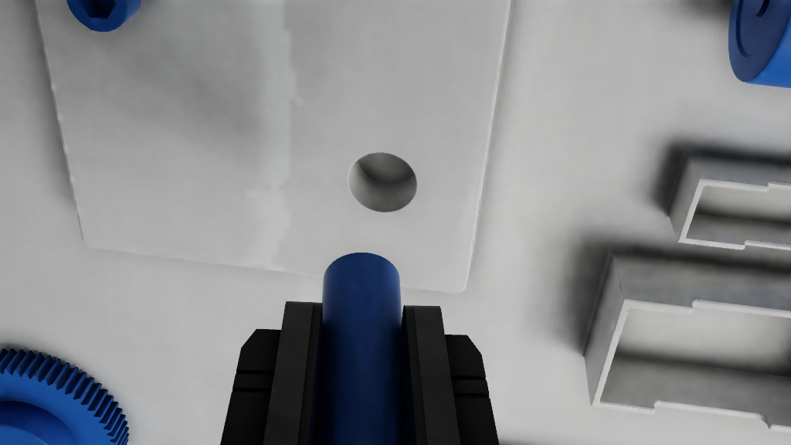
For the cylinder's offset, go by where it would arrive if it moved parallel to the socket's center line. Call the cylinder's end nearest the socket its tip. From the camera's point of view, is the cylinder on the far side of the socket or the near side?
The far side
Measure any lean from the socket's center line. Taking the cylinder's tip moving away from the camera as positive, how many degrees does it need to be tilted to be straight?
2.0°
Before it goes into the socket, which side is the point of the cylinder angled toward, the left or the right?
It's angled toward the left.
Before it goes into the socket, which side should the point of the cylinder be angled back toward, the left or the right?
It should be angled back toward the right.
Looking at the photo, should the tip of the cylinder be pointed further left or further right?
It should be pointed further right.
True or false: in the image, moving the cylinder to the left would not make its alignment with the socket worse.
True
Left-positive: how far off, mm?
-1 mm
